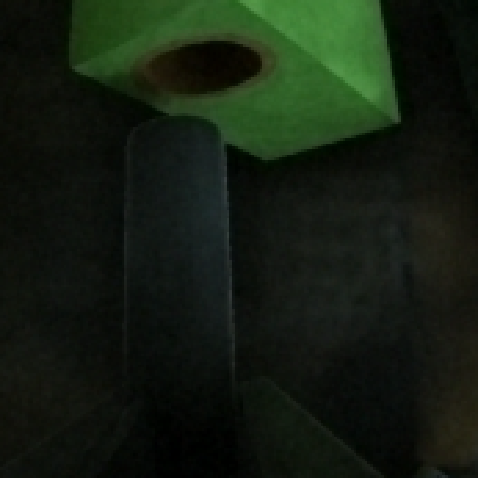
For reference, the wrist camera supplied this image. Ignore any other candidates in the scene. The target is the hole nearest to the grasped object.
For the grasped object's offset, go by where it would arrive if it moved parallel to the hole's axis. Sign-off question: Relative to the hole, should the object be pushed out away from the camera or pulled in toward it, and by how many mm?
In toward the camera, 3.0 mm

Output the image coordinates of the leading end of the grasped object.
(174, 127)

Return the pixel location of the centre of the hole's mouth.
(203, 69)

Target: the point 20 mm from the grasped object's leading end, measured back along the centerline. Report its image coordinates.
(178, 299)

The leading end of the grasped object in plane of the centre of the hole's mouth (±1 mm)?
no

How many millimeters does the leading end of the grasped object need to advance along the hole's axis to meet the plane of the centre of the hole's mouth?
5.8 mm

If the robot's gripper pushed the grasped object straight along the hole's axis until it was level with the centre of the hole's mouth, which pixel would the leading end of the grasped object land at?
(173, 82)
